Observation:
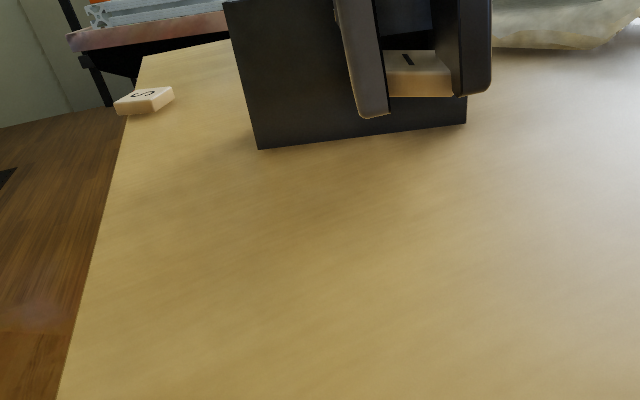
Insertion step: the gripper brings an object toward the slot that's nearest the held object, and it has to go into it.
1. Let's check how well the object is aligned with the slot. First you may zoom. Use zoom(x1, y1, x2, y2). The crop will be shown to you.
zoom(330, 0, 490, 160)
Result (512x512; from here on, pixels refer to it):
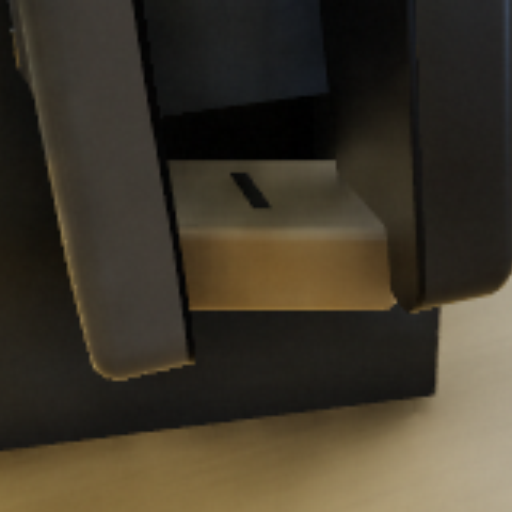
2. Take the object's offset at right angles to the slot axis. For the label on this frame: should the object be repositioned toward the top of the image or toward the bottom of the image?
Top
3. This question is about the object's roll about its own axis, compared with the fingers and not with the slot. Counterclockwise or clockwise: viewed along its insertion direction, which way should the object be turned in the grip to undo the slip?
It should be turned counterclockwise in the grip.
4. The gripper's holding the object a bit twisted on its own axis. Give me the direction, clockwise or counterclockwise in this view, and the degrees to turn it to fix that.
Counterclockwise, 14°
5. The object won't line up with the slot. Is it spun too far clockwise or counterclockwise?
It's spun 8° too far clockwise.
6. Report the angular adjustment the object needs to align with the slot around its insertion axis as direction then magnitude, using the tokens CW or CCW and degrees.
CCW 8
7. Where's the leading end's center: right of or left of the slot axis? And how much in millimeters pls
Right, 0.5 mm
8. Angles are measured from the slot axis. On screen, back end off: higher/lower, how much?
Lower, 3°
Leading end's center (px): (223, 196)
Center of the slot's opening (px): (216, 160)
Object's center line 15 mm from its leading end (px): (259, 253)
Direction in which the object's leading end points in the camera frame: [0.00, -0.57, 0.82]
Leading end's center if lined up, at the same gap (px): (221, 165)
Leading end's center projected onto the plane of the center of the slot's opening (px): (219, 190)
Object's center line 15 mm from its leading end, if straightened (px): (258, 244)
